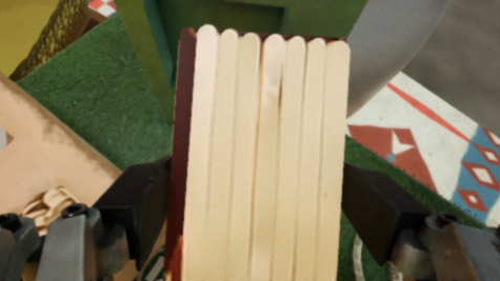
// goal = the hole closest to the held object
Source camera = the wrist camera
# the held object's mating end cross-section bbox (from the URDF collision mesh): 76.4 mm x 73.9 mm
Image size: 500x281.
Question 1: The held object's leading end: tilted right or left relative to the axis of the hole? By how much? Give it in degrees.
1° left
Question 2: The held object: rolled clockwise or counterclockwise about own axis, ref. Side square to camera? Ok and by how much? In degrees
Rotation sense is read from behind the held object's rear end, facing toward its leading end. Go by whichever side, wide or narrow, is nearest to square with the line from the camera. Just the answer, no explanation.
5° clockwise
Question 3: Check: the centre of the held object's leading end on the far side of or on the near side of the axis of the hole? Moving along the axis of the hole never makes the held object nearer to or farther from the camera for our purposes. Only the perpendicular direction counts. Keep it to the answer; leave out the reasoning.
Near side
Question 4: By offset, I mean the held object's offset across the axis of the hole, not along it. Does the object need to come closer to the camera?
No.
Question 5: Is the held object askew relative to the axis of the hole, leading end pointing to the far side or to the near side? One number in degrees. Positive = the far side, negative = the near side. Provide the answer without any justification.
-22
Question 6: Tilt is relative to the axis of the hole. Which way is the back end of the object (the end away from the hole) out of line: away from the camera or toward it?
Away from the camera
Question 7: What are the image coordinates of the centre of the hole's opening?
(219, 55)
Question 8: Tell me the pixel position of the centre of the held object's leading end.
(258, 61)
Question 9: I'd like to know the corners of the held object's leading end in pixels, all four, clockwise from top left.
(175, 22), (353, 34), (305, 83), (200, 77)
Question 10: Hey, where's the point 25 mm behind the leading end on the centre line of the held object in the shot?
(256, 105)
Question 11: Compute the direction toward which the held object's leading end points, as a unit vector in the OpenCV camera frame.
[0.04, -1.00, 0.01]
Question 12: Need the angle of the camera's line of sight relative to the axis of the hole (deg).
46
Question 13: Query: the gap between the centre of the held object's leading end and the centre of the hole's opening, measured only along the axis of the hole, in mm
15.3
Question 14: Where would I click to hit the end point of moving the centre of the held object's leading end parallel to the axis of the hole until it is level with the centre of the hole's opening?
(258, 41)
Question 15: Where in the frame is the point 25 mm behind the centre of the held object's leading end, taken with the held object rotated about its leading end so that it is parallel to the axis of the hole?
(258, 97)
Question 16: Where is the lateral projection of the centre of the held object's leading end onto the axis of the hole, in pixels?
(217, 74)
